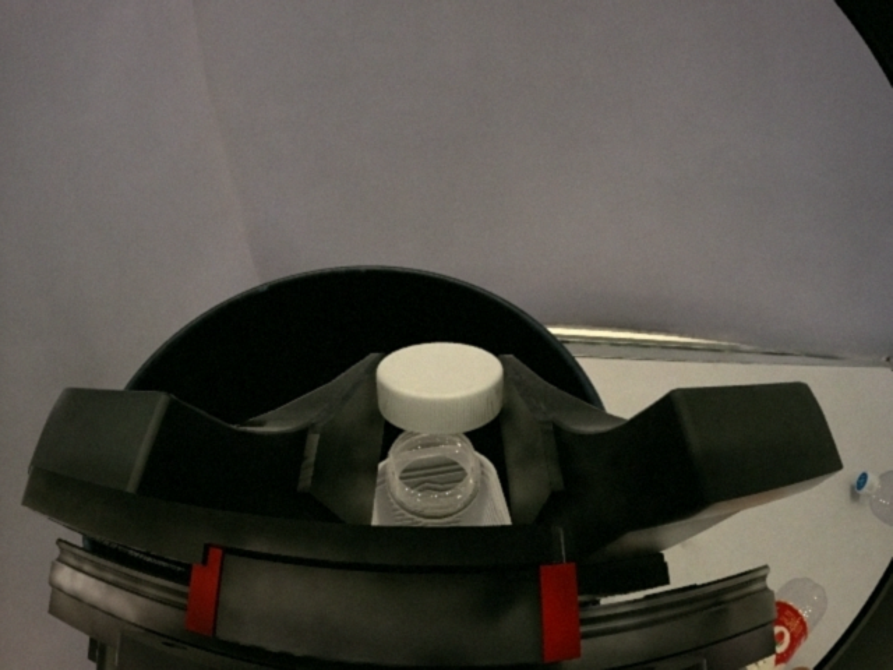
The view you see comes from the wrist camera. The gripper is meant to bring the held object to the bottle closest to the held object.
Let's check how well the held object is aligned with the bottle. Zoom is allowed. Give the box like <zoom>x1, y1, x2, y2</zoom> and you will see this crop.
<zoom>330, 300, 580, 550</zoom>
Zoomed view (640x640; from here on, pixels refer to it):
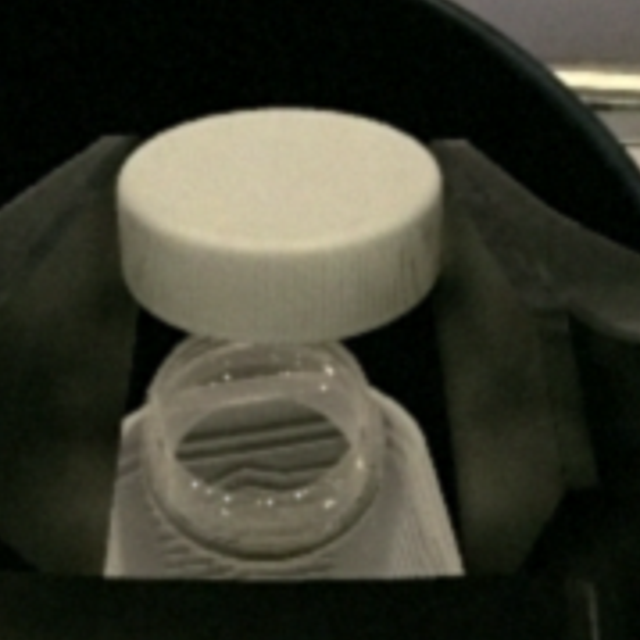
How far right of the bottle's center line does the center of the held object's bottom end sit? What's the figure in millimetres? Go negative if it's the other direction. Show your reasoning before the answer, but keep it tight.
Lower end at (281, 257), bottle at (259, 403)
Gap along the axis ≈ 40.1 mm
Pushed straight on, it lands at (285, 413)
Its miss has a component of 25.3 px right
Scale that way ≈ 6.44 px/mm
Offset = 25.3 / 6.44 = 3.9 mm
Final answer: 3.9
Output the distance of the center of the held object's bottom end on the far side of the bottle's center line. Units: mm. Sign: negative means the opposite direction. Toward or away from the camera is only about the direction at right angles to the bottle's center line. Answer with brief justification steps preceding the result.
Lower end at (281, 257), bottle at (259, 403)
Gap along the axis ≈ 40.1 mm
Pushed straight on, it lands at (285, 413)
Its miss has a component of 10.5 px closer to the camera
Scale that way ≈ 5.53 px/mm
Offset = 10.5 / 5.53 = 1.9 mm
Final answer: -1.9
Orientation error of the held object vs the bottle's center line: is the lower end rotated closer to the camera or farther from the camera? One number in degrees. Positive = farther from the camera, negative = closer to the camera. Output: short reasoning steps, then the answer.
Lower end at (281, 257)
10 mm back along its center line: (279, 186)
If it were straight, that would be at (279, 206)
The difference has a component of 24.2 px farther from the camera
At about 6.31 px/mm, that's 24.2 / 6.31 = 3.8 mm
Its top leans asin(3.8 / 10) = 22° that way, so its lower end points closer to the camera
Final answer: -22
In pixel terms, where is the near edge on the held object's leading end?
(288, 347)
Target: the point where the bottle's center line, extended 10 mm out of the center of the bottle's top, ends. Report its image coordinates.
(257, 370)
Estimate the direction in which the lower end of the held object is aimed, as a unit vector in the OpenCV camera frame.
[0.01, 0.93, 0.36]
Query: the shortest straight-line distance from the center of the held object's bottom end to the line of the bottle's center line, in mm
4.4
